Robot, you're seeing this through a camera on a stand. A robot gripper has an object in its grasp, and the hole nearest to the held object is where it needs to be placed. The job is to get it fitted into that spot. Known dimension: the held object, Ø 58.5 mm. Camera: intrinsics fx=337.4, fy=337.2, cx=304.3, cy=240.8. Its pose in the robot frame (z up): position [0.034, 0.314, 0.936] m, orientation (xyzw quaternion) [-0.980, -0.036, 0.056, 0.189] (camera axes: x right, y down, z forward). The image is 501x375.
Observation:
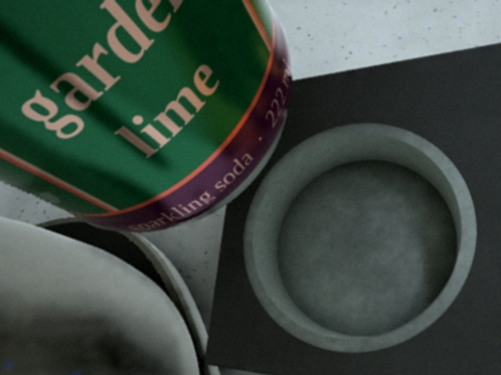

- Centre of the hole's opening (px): (345, 229)
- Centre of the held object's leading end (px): (186, 126)
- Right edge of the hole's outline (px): (461, 218)
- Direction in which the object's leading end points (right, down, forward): [0.31, 0.30, 0.90]
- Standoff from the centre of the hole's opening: 0.0366 m
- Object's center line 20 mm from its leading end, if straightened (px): (112, 67)
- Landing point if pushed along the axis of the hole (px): (260, 184)
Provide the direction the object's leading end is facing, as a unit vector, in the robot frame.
[0.21, 0.08, -0.97]
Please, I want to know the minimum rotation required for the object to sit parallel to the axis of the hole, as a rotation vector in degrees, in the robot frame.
[5, -2, 1]
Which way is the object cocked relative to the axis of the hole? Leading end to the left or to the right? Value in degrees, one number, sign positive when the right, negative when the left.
-2.2
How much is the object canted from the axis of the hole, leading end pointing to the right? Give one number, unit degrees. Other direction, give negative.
-2.2
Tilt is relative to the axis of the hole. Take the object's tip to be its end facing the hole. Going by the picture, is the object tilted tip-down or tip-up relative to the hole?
tip-down
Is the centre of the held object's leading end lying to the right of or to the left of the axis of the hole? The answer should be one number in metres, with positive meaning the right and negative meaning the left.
-0.0286
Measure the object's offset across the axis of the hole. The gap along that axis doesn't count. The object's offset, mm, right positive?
-28.6 mm
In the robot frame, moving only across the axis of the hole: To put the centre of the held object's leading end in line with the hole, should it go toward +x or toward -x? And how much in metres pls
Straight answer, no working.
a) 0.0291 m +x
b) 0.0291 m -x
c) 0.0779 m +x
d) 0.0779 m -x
a
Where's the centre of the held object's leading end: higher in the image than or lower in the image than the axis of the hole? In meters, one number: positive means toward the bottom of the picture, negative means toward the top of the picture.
-0.0184
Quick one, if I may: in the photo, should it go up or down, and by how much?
Down, 18.4 mm
